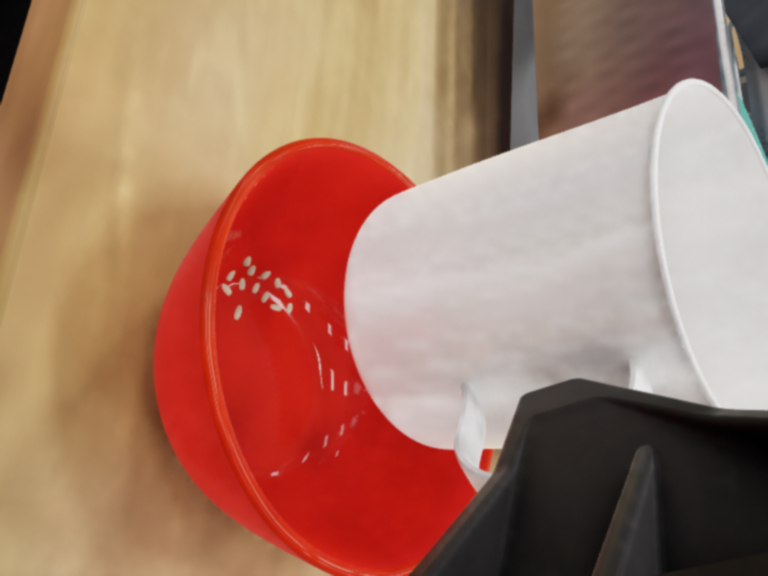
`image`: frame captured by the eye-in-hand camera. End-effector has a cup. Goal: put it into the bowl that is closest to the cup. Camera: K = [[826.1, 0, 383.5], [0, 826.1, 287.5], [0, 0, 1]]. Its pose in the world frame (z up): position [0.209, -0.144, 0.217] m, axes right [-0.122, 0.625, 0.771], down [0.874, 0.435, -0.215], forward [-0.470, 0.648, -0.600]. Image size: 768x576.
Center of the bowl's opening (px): x=375, y=352
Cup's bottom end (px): x=429, y=319
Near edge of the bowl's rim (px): x=218, y=391
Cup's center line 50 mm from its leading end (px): x=601, y=285
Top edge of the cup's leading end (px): x=404, y=197
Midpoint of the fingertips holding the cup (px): x=559, y=400
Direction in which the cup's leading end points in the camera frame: [-0.73, 0.18, 0.66]
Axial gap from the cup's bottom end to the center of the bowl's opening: 8 mm
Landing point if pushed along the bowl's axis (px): x=405, y=325
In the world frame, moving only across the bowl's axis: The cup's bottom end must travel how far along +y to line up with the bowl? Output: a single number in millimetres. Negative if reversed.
-10
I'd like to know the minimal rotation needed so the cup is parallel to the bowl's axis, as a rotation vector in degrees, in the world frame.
[-3, -4, 0]
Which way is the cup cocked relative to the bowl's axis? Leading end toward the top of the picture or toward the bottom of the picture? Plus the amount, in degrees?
Up, 2°
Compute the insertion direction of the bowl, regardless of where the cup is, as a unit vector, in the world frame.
[0.00, 0.00, -1.00]
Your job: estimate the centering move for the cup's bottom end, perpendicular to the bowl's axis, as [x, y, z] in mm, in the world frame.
[12.3, -10.2, 0.0]
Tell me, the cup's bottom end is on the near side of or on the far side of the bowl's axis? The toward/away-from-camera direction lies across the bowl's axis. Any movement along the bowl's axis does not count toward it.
Far side
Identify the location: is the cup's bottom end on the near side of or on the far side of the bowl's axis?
Far side
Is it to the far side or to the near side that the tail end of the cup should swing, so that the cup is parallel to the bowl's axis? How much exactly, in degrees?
Far side, 4°
